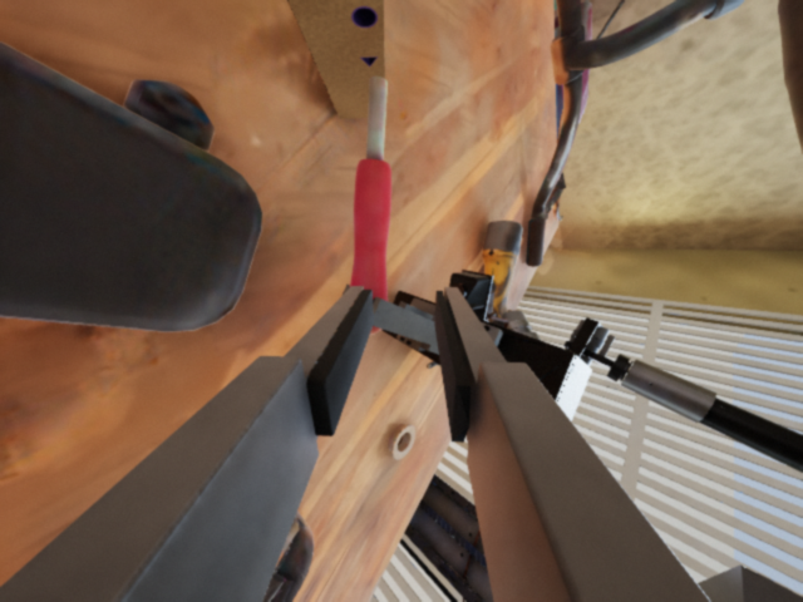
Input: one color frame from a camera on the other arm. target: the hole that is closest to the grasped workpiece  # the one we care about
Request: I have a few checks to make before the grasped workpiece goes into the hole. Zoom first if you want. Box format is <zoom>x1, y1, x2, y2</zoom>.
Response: <zoom>270, 0, 460, 190</zoom>
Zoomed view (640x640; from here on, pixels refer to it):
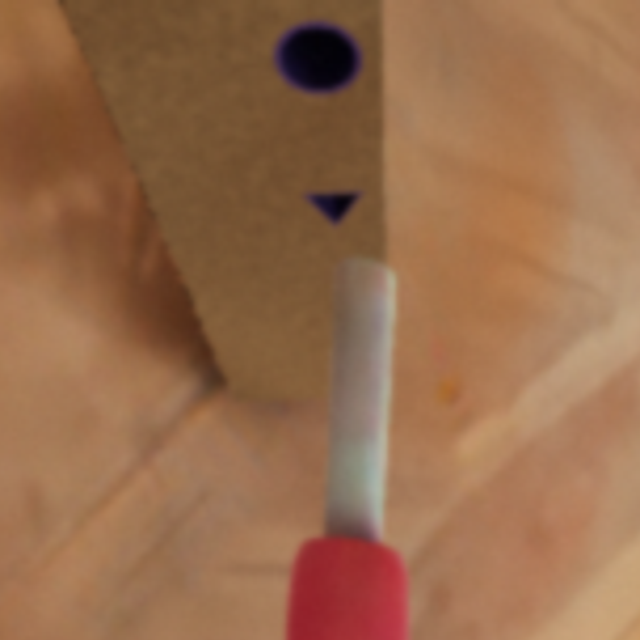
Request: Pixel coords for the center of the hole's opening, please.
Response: (318, 59)
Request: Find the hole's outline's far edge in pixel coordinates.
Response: (321, 89)
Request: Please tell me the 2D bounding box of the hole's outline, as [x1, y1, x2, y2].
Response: [280, 27, 355, 89]
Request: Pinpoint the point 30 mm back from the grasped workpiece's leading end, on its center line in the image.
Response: (352, 542)
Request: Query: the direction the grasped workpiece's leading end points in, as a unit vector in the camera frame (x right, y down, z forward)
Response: [0.08, -0.96, -0.27]
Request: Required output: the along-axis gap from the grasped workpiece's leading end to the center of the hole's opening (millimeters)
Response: 20.4 mm
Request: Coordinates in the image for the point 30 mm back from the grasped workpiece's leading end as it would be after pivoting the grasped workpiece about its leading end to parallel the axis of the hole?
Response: (383, 544)
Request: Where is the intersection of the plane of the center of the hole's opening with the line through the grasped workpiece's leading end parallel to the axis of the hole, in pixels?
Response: (350, 64)
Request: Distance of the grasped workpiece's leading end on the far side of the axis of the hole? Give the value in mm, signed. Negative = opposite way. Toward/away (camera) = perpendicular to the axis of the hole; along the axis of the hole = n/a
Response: 0.8
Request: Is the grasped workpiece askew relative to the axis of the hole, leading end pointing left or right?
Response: Right
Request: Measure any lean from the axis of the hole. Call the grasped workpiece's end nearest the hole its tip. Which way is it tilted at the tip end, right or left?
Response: right
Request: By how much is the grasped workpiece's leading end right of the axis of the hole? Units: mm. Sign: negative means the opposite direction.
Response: 3.7
